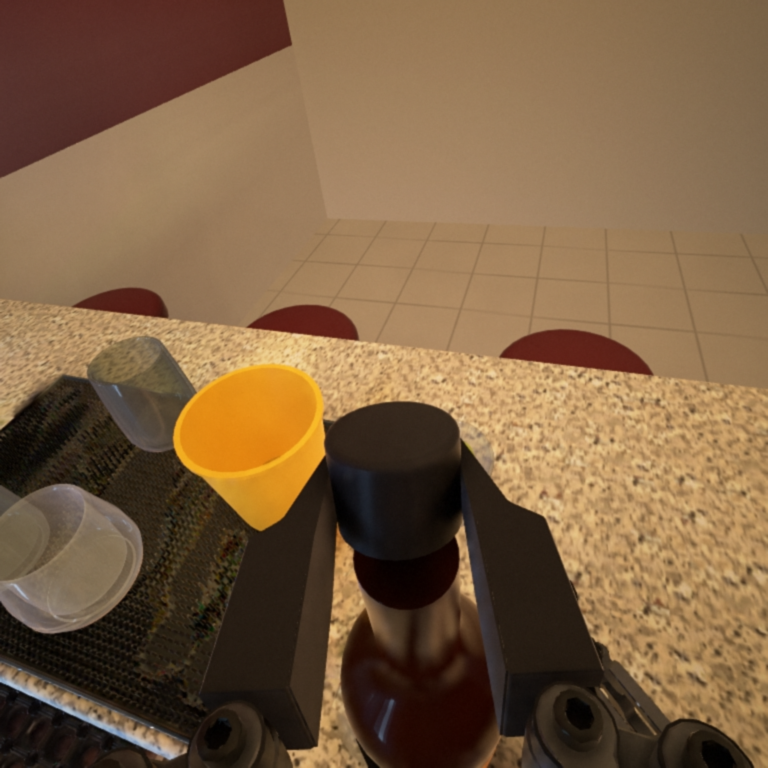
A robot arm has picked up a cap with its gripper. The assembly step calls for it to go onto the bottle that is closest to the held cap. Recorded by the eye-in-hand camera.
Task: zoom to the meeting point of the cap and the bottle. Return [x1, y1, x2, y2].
[240, 320, 570, 650]
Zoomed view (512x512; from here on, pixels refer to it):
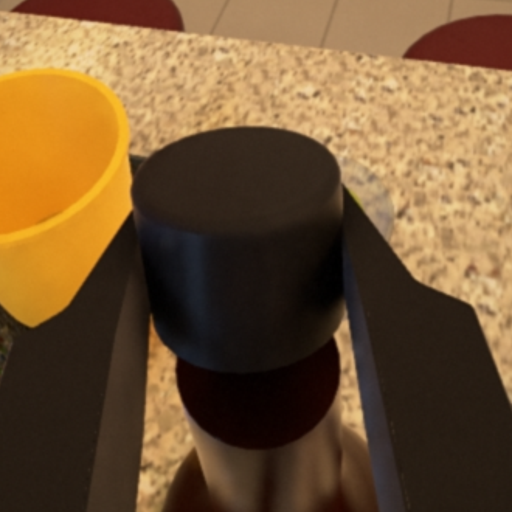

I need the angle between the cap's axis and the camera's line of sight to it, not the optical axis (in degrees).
51°

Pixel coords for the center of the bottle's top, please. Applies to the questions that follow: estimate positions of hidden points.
[256, 360]

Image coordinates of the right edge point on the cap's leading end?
[343, 287]

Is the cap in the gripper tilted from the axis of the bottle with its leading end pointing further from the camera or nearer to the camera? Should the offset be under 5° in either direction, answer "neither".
Nearer

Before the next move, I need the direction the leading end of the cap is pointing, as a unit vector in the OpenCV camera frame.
[0.10, 0.92, 0.39]

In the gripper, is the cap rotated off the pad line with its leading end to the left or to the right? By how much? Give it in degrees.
0°

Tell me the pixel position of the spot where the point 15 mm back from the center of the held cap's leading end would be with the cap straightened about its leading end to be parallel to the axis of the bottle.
[239, 247]

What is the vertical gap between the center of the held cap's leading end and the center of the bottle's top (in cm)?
1.26 cm

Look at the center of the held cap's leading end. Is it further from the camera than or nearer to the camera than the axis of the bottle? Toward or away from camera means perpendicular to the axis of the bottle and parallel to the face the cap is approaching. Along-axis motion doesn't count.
Further

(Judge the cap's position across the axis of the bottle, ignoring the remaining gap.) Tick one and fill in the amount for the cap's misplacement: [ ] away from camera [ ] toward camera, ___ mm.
Away from camera, 4.1 mm

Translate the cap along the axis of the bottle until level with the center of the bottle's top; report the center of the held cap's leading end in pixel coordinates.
[253, 337]

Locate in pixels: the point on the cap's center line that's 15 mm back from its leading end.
[239, 220]

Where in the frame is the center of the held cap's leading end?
[247, 300]
